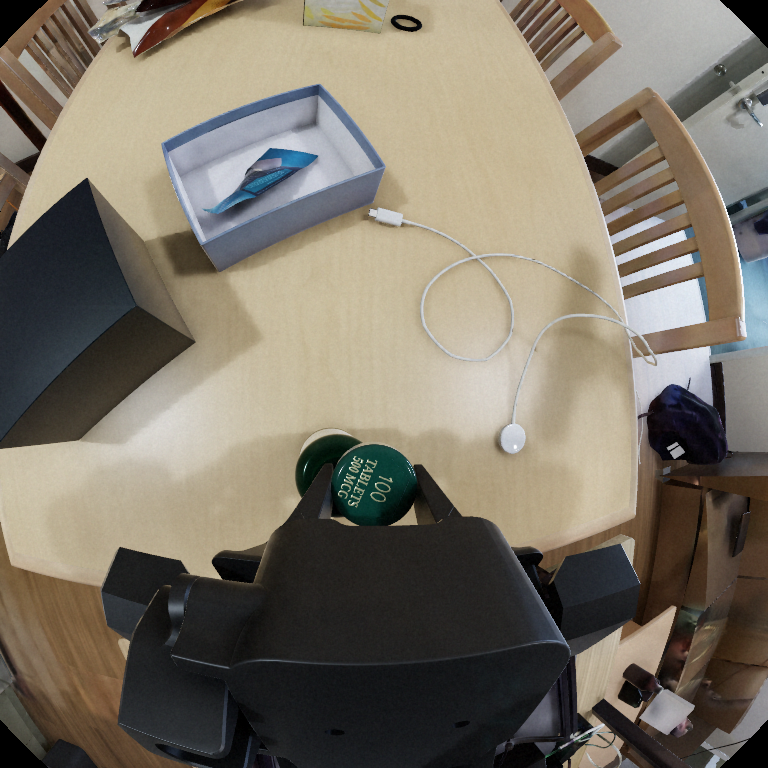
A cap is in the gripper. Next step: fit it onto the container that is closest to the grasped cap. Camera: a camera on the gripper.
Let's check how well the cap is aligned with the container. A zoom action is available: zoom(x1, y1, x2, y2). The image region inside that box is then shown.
zoom(260, 380, 450, 570)
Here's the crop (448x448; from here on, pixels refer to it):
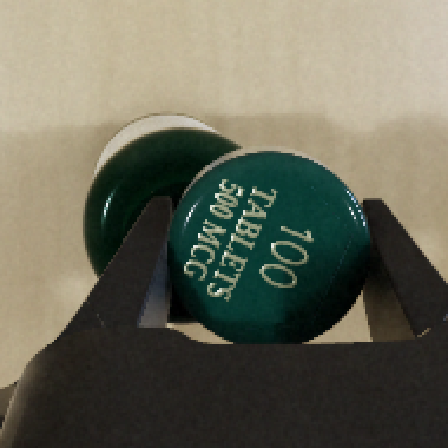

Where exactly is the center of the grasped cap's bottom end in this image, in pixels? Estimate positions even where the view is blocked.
(266, 236)

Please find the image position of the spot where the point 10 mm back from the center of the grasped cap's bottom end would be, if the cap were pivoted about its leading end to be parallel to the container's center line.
(275, 246)

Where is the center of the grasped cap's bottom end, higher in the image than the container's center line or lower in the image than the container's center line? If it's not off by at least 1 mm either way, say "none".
higher

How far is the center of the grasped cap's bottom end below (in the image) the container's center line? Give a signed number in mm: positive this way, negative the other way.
-4.0

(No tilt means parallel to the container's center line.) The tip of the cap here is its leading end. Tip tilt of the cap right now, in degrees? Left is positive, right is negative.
-8°

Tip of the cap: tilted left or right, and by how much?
Right by 8°

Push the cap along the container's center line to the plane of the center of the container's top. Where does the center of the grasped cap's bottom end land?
(261, 230)

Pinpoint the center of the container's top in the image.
(192, 250)

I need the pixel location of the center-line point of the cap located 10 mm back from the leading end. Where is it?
(268, 246)
